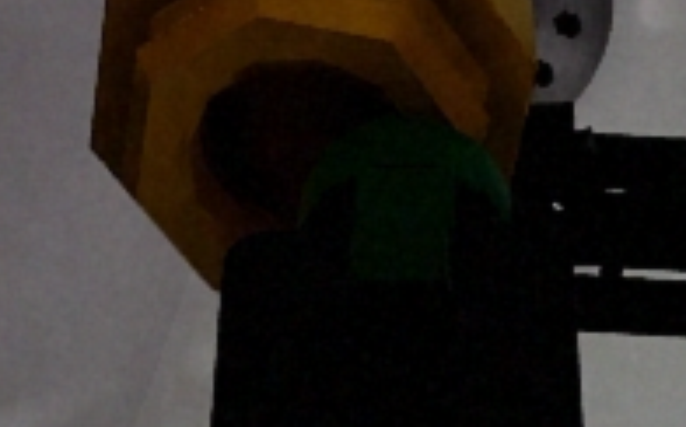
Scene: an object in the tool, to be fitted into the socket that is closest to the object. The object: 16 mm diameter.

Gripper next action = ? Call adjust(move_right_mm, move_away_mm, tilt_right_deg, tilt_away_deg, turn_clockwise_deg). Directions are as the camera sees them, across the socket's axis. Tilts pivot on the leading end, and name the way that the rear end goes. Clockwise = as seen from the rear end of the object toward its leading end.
adjust(-8.6, -1.0, -1, 1, 0)
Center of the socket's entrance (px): [300, 170]
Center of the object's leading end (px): [407, 197]
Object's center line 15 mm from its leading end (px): [404, 290]
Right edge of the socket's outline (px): [413, 186]
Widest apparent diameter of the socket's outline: 230 px
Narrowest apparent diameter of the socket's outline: 201 px
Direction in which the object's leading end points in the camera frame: [-0.08, -0.46, 0.88]
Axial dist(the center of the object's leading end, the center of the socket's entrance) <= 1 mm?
Yes
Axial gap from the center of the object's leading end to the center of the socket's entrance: 0.3 mm
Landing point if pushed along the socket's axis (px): [407, 196]
